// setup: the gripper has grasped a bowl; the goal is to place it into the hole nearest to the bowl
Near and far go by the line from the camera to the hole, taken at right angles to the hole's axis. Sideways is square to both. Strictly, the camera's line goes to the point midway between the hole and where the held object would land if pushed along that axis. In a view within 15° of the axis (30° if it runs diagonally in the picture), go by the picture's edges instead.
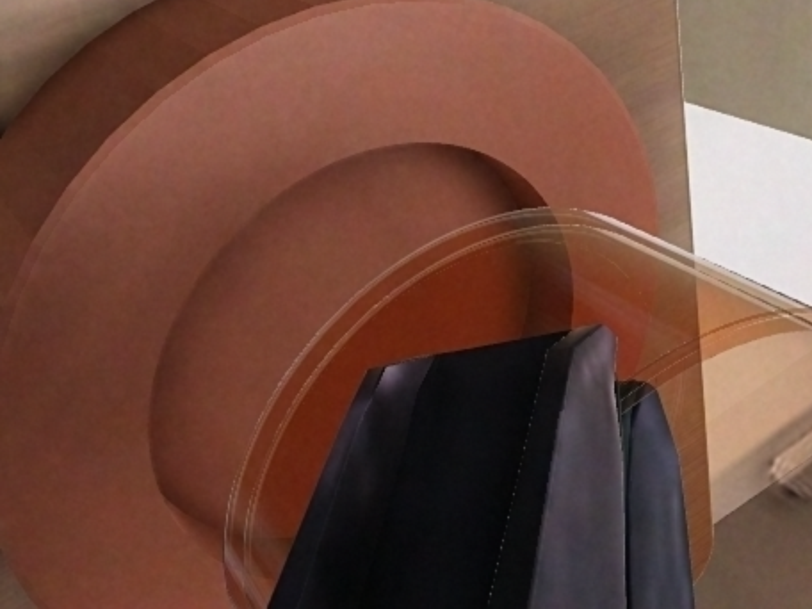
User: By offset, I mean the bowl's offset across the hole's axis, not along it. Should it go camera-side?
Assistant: No.
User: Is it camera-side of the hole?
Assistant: Yes.
